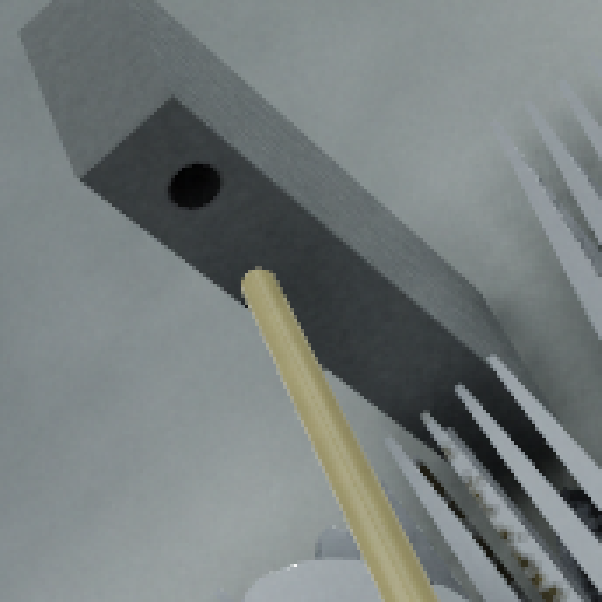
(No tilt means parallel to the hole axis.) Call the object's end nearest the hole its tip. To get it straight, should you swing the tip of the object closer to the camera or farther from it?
farther

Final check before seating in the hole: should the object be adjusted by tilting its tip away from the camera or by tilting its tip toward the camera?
It should be adjusted by tilting its tip 6° away from the camera.

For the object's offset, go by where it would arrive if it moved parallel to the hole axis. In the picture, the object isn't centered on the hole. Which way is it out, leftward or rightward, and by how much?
Rightward, 1.7 mm

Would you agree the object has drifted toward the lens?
No

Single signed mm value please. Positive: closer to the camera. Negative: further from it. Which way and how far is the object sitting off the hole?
-5.6

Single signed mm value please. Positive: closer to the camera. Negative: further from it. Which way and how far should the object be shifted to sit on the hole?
5.6
